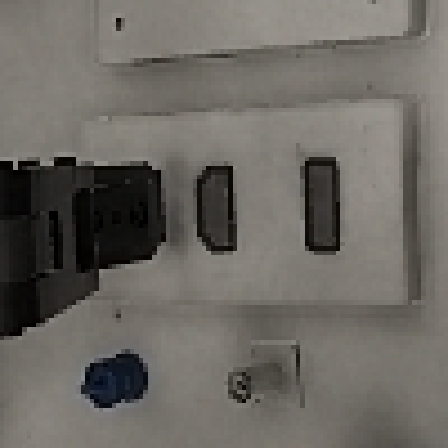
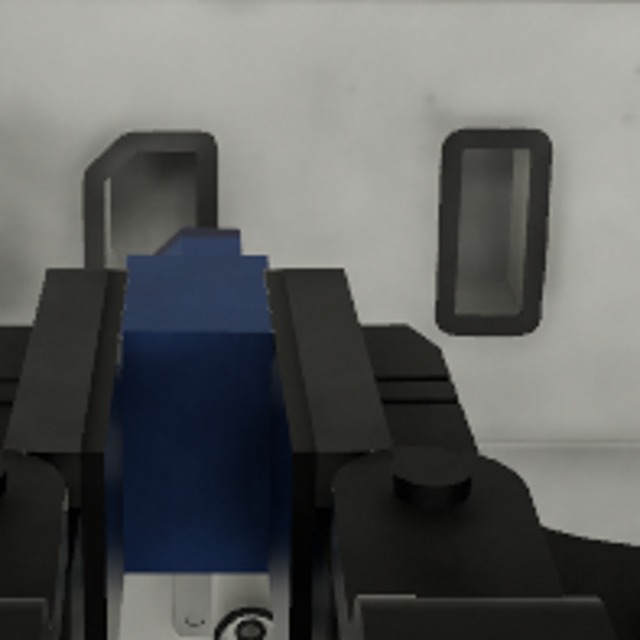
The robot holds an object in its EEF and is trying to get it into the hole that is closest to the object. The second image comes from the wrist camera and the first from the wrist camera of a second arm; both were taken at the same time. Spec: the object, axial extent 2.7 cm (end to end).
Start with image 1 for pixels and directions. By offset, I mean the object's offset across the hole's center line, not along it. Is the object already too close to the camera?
Yes

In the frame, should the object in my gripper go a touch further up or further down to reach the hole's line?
down
